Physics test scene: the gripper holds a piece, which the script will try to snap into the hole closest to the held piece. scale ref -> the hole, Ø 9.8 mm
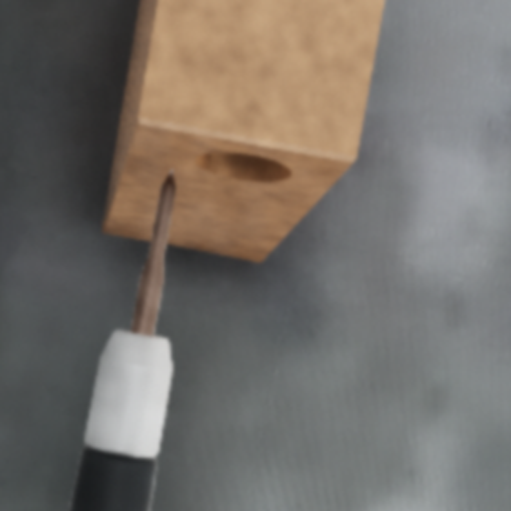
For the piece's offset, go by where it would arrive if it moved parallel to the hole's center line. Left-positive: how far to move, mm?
-7.1 mm
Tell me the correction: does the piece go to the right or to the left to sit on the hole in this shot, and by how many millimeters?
To the right, 7.1 millimeters
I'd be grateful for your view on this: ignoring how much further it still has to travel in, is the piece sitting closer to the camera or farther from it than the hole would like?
farther
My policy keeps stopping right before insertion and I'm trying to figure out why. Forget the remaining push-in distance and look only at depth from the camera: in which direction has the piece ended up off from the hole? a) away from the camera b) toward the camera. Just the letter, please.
a
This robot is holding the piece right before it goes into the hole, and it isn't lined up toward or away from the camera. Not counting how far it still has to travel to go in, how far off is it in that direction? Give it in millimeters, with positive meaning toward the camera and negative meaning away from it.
-3.9 mm
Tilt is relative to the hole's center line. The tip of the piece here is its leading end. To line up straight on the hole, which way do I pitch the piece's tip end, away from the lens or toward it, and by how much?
Away from the lens, 10°
